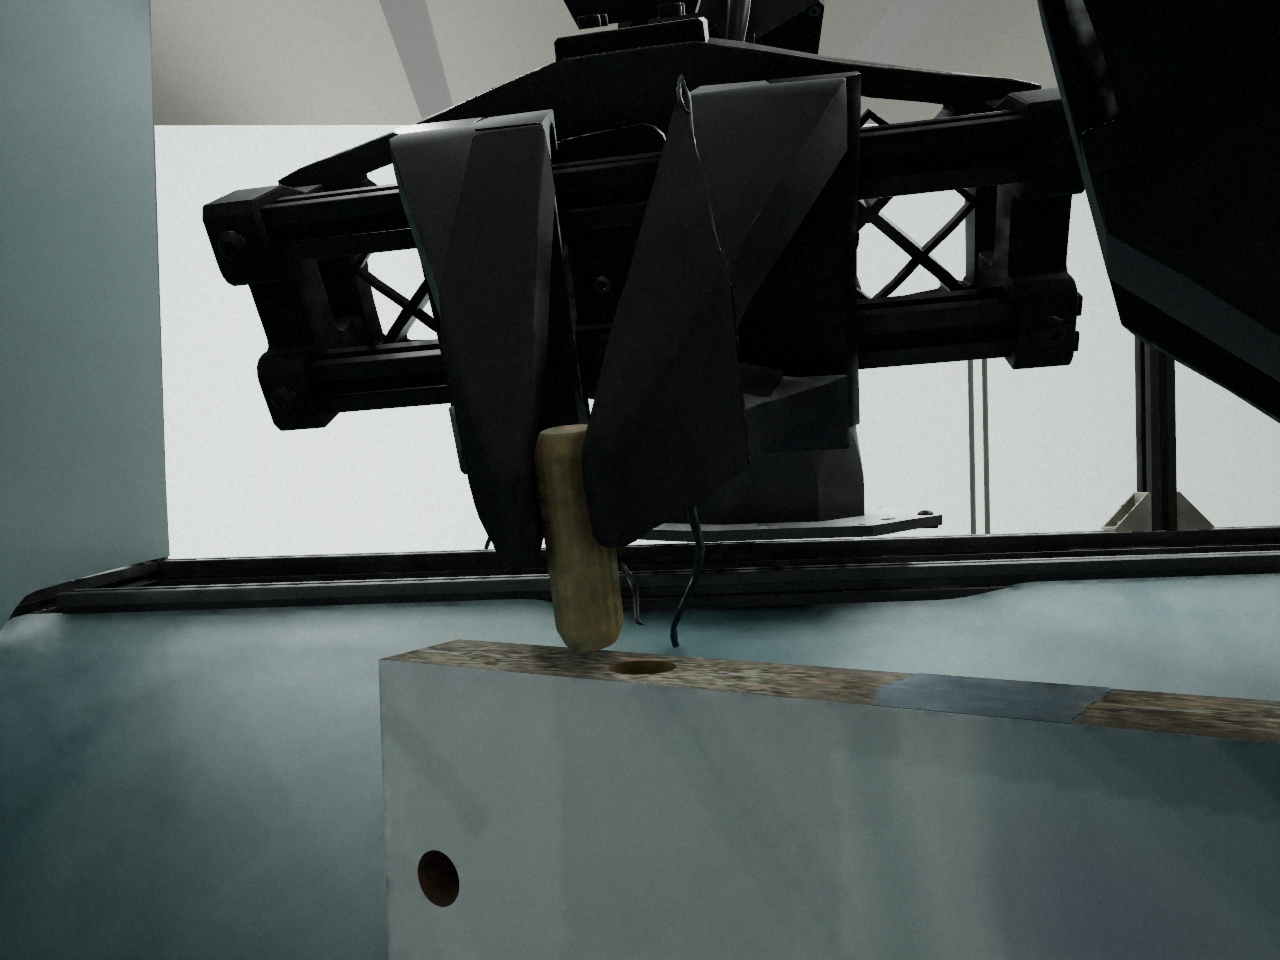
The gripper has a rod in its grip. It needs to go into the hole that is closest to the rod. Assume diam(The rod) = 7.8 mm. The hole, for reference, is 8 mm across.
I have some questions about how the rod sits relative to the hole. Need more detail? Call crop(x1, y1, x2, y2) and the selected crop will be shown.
crop(400, 420, 760, 780)
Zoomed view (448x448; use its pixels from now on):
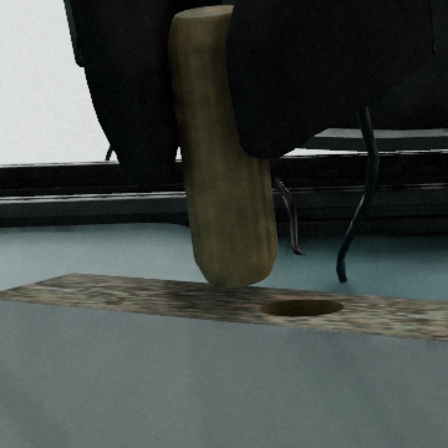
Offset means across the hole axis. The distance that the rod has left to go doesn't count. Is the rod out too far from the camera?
No
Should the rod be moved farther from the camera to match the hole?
Yes
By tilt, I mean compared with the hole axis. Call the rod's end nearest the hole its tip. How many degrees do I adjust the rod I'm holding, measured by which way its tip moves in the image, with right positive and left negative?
-5°
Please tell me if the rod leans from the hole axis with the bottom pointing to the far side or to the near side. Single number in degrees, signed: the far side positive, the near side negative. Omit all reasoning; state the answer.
11
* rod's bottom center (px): x=238, y=275
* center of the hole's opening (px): x=301, y=308
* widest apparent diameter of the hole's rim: 85 px
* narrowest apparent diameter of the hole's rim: 18 px
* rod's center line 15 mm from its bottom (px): x=220, y=118
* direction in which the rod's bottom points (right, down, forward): [0.10, 0.97, 0.21]
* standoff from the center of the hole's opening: 3.8 mm
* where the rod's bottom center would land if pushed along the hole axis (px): x=239, y=316
